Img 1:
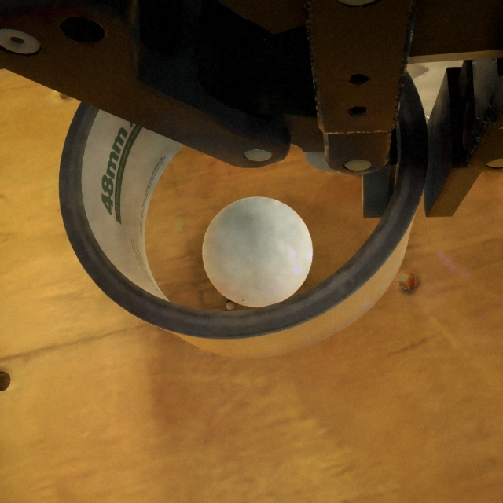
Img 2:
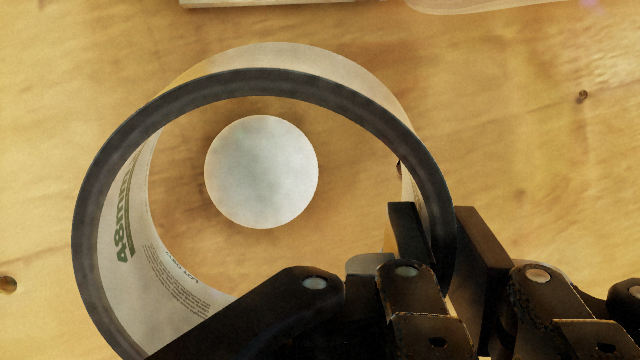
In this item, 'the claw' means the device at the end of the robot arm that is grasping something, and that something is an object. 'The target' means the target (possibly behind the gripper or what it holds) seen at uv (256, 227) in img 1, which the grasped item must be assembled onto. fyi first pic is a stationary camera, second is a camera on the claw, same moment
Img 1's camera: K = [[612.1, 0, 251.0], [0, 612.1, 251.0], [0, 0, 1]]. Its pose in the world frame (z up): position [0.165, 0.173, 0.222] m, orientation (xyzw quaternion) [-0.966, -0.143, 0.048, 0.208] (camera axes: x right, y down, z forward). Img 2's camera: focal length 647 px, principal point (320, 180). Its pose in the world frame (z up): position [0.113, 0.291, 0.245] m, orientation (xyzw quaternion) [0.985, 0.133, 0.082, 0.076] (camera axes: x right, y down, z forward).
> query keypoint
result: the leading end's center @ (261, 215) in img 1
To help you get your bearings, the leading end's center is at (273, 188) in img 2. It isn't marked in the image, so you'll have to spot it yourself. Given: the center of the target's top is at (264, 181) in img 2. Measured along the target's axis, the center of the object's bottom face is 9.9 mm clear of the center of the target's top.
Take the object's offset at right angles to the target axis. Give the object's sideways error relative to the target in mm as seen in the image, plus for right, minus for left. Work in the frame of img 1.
+2.0 mm
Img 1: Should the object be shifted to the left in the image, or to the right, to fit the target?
It should be shifted to the left.
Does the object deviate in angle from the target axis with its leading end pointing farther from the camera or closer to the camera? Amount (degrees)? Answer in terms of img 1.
8 deg farther
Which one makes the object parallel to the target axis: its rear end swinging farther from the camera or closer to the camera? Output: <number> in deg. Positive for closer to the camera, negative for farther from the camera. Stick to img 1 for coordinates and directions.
-8
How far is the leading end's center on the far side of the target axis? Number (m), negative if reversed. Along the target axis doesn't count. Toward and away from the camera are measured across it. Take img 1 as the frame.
-0.0005
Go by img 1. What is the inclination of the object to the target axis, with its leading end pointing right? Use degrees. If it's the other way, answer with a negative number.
+8
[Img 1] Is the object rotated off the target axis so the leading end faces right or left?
right
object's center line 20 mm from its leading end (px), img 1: (250, 192)
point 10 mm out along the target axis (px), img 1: (255, 213)
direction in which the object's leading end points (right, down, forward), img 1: [0.17, 0.27, 0.95]
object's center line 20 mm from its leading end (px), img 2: (268, 211)
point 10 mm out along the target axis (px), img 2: (266, 187)
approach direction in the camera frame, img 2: [-0.14, -0.17, 0.98]
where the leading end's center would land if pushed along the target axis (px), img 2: (271, 182)
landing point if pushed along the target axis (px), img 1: (262, 229)
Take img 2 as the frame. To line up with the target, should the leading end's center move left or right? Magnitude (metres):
0.0020 m left
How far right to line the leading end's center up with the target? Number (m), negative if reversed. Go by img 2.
-0.0020
